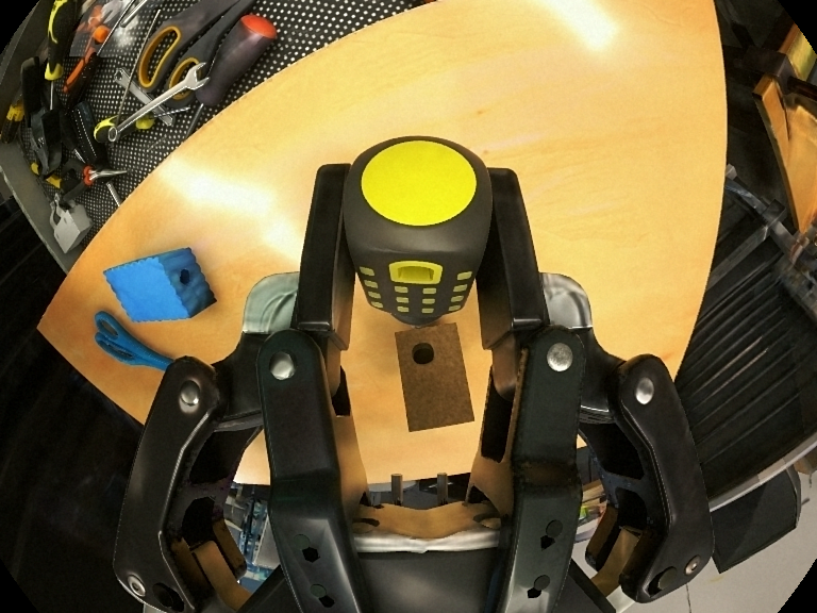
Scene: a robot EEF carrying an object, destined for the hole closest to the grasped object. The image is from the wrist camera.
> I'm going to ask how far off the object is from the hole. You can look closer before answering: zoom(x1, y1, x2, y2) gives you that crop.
zoom(370, 280, 480, 390)
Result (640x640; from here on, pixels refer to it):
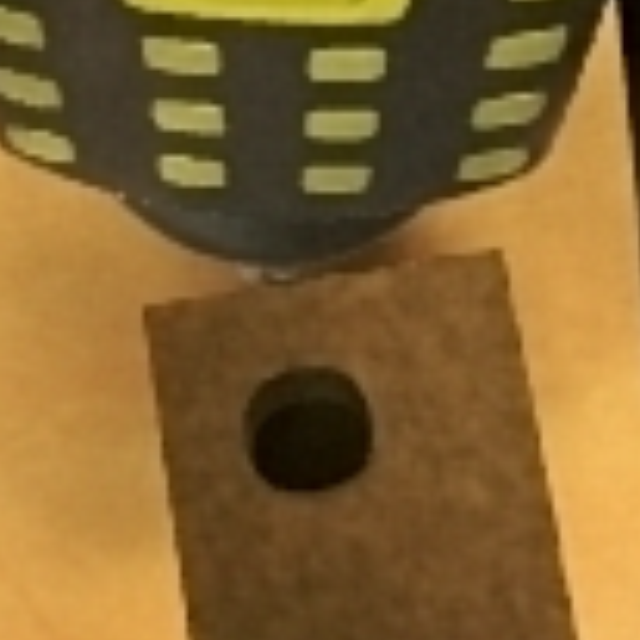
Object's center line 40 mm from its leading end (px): [275, 74]
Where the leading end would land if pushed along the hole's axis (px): [283, 358]
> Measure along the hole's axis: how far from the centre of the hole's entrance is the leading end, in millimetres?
Can't tell exactly when looking along the axis: about 13 to 32 mm. A side view would settle it.
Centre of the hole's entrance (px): [309, 429]
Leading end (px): [268, 267]
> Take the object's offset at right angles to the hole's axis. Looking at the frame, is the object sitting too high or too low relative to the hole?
Too high
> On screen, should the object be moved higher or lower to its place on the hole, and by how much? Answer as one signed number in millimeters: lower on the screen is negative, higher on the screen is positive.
-6.7 mm
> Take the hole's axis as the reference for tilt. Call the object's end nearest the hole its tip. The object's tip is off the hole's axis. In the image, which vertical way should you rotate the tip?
Down
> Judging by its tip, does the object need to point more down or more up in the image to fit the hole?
down
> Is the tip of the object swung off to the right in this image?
No.
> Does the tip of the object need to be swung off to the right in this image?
Yes.
